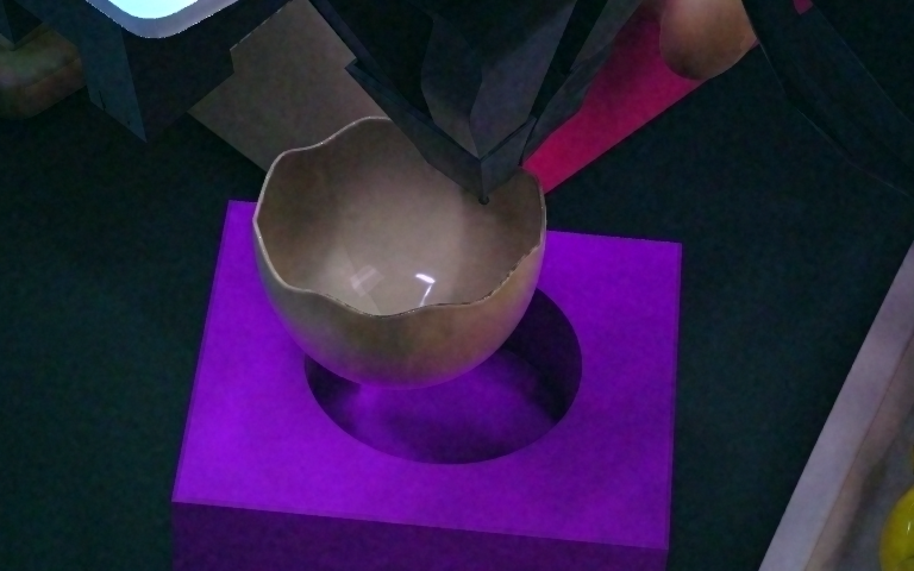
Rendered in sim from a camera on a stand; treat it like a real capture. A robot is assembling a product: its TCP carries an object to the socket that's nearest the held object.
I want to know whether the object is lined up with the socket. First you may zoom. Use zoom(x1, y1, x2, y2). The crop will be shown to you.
zoom(130, 21, 680, 571)
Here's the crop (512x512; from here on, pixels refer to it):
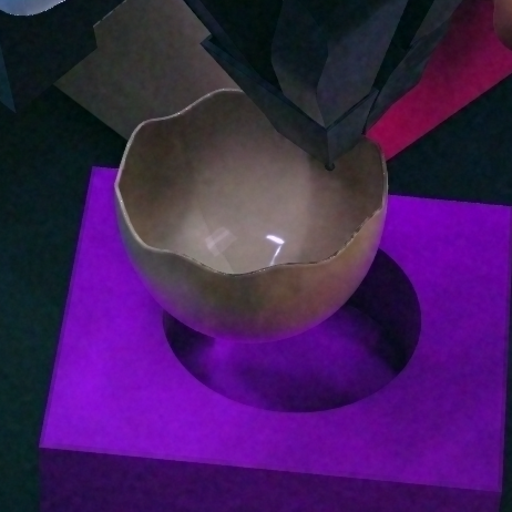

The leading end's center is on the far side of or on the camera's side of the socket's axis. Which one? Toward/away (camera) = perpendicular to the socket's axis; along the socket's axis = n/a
camera's side

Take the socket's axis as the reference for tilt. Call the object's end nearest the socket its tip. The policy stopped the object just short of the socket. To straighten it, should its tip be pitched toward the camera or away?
Its tip should be pitched away from the camera.

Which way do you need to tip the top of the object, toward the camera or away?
toward

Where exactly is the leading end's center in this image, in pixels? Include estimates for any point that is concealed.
x=253, y=305

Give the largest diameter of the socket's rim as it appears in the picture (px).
260 px

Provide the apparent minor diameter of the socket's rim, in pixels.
192 px

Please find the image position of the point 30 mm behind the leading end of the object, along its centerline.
x=250, y=174

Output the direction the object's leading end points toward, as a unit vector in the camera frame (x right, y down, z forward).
[0.00, 0.73, 0.68]

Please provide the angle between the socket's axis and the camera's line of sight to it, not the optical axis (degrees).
42 degrees

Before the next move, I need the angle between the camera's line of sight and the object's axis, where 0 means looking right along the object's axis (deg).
46 degrees

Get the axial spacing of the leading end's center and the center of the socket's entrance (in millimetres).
2.2 mm

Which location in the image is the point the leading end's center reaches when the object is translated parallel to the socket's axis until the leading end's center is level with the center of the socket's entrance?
x=253, y=314

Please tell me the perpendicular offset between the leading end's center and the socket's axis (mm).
6.7 mm
